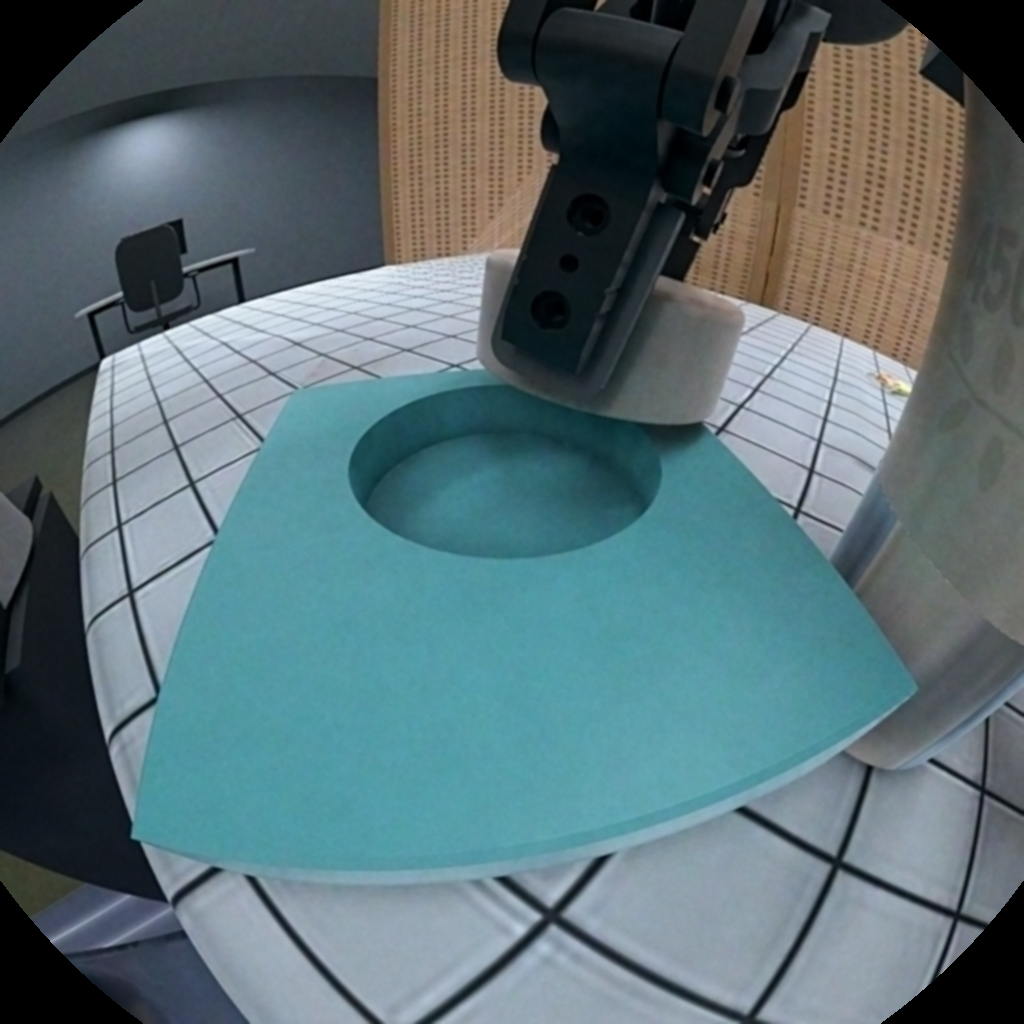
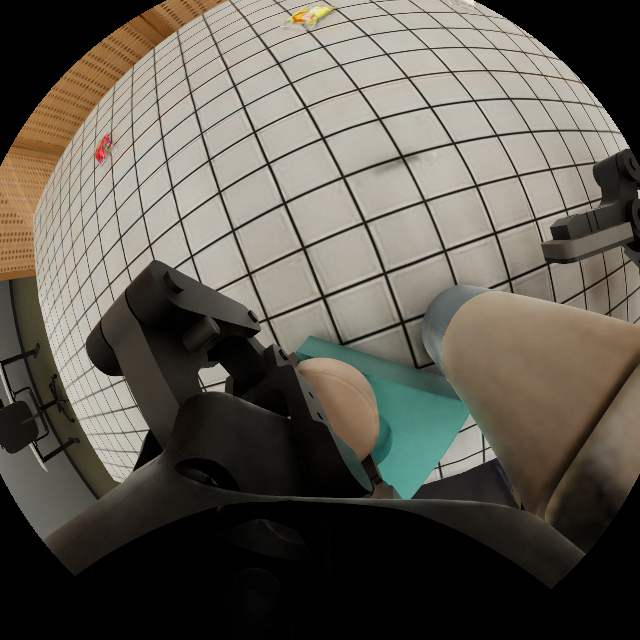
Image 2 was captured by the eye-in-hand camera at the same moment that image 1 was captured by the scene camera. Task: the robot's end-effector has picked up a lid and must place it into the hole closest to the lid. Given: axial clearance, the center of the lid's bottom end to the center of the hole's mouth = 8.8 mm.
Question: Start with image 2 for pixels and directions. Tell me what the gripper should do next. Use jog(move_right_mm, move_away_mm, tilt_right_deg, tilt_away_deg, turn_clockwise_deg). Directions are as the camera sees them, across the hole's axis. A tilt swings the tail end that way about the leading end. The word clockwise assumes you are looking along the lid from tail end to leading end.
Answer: jog(17.5, 30.4, 0, 7, 0)
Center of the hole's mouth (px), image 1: [505, 445]
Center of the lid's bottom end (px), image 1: [598, 368]
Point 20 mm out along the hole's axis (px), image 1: [505, 357]
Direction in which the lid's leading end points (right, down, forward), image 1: [-0.13, 0.78, 0.61]
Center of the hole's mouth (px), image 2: [343, 441]
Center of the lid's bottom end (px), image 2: [323, 408]
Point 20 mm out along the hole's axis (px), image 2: [340, 461]
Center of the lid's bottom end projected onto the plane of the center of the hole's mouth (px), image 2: [325, 401]
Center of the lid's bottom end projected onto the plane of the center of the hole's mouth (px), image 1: [594, 398]
